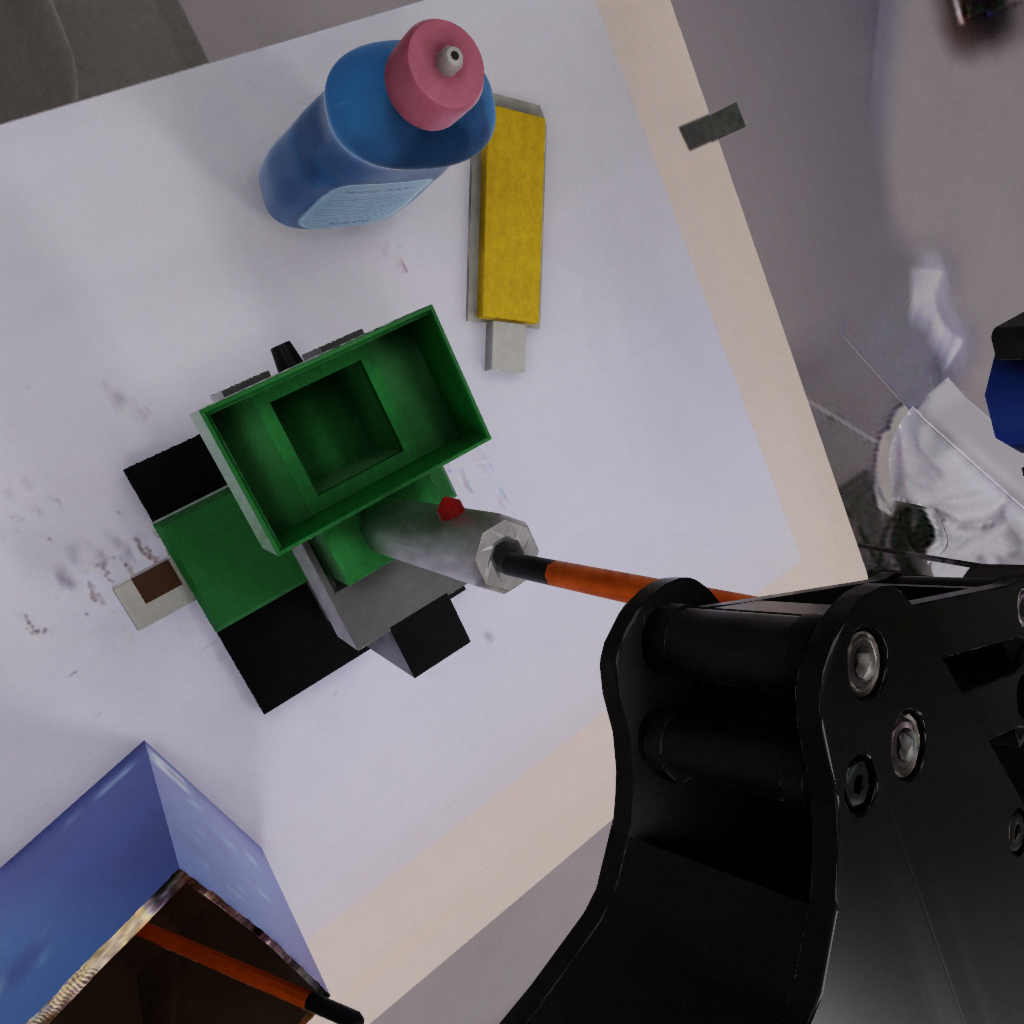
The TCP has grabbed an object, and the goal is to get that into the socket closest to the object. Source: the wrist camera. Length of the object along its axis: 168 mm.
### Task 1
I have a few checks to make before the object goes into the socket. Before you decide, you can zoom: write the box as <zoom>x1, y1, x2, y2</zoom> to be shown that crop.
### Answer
<zoom>450, 500, 550, 600</zoom>
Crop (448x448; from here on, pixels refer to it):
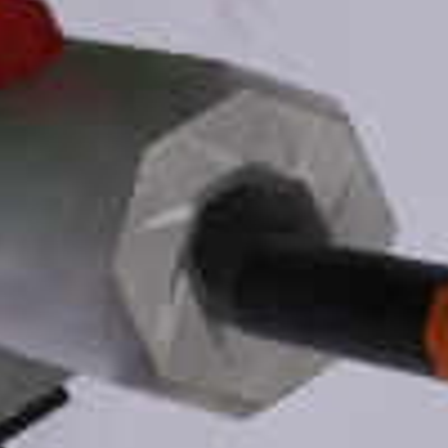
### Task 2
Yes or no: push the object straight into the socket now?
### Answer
No. Shift the object 2 mm toward the top of the picture and 3 mm away from the viewer. Then push it straight in.
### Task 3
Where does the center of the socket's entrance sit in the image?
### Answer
(257, 247)
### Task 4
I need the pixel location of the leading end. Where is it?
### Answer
(254, 284)
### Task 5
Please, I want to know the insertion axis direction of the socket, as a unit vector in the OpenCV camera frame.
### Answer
[-0.47, -0.07, 0.88]
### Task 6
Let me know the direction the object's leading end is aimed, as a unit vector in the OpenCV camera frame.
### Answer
[-0.50, -0.05, 0.87]
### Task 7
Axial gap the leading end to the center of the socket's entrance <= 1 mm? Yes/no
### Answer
No
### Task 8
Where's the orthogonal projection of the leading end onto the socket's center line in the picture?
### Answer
(296, 257)
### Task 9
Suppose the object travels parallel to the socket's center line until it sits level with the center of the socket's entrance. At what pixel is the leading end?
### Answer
(216, 274)
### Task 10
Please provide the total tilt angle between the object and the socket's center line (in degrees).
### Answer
2 deg
